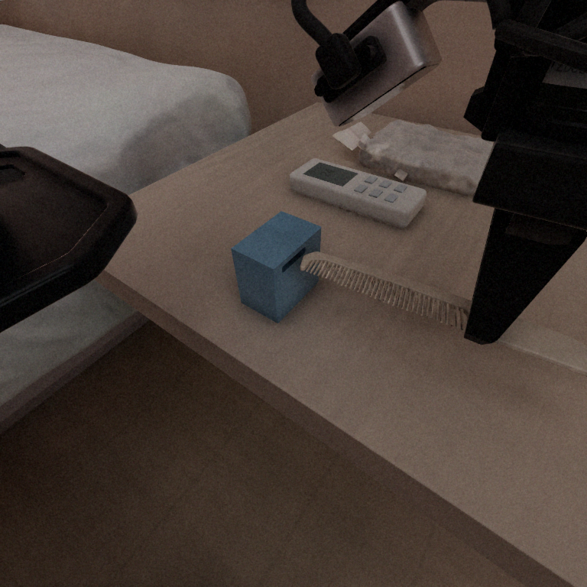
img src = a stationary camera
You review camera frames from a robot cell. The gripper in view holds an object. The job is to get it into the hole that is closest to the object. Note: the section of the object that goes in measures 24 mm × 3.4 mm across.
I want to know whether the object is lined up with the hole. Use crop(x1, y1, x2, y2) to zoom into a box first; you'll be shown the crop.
crop(240, 150, 450, 360)
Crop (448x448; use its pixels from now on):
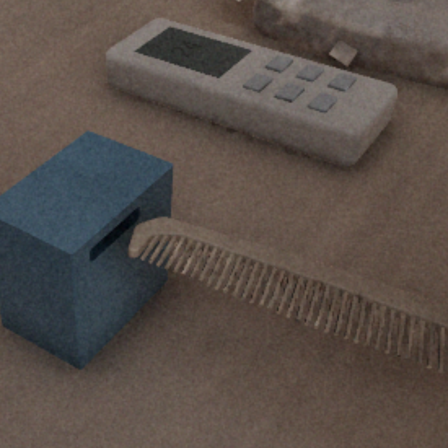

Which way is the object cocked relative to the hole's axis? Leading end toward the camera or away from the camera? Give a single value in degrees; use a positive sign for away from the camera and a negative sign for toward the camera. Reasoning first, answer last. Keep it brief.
If it were straight, the object would be seen about 64° from end-on
It's seen about 69° from end-on
Its tail end leans 69 - 64 = 5° away from the camera, so its leading end points toward the camera
Answer: -5

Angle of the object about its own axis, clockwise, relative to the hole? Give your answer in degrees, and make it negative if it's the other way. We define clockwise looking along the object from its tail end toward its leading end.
9

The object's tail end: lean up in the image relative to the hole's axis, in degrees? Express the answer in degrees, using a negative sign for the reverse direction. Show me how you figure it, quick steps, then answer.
Leading end at (134, 229)
50 mm back along its center line: (293, 287)
If it were straight, that would be at (286, 297)
The difference has a component of 12.3 px up in the image
At about 3.68 px/mm, that's 12.3 / 3.68 = 3.3 mm
Its tail end leans asin(3.3 / 50) = 4° that way, so its leading end points down in the image
Answer: 4
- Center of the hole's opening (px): (115, 233)
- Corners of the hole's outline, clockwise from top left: (89, 250), (139, 205), (139, 218), (90, 263)
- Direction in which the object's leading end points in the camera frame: [-0.87, -0.36, 0.35]
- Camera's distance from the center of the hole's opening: 22.1 cm
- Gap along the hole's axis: 5.8 mm
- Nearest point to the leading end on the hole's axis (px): (130, 241)
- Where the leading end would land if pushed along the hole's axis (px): (119, 222)
